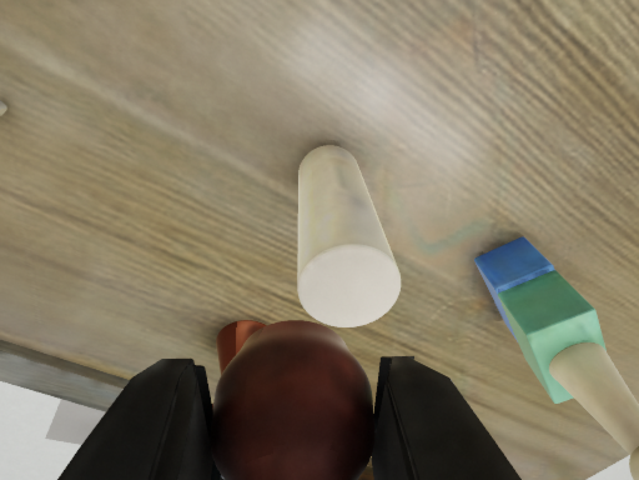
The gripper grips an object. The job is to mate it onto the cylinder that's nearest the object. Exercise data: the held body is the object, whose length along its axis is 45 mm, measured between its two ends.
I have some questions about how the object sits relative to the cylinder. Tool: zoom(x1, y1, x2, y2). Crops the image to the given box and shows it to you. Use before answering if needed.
zoom(90, 100, 470, 480)
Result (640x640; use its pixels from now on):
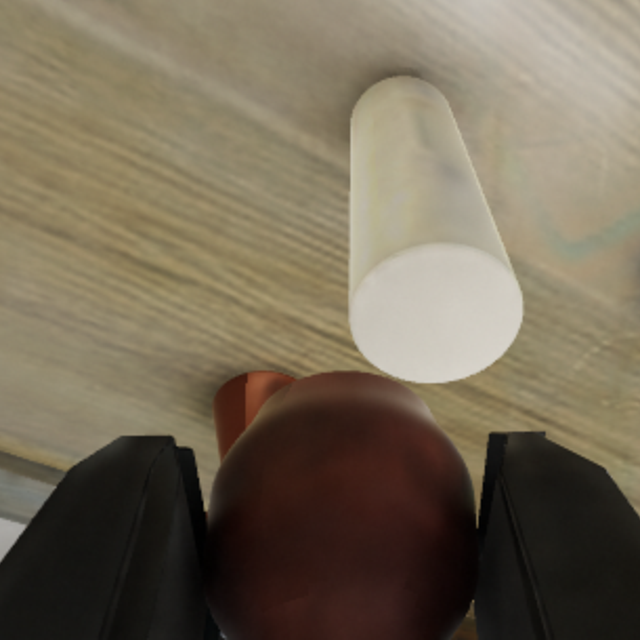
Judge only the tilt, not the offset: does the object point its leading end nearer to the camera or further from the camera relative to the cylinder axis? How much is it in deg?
nearer, 1°
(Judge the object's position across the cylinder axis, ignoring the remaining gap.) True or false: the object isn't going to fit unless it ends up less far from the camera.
True
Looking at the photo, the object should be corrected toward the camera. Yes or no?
Yes
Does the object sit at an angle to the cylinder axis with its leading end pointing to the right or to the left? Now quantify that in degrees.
0°
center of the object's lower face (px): (344, 438)
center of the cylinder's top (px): (437, 321)
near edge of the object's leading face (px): (334, 368)
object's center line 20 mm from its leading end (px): (342, 583)
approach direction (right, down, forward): [-0.04, -0.51, 0.86]
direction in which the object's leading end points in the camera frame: [-0.04, -0.52, 0.85]
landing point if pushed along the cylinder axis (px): (346, 333)
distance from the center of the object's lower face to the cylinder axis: 15.4 mm
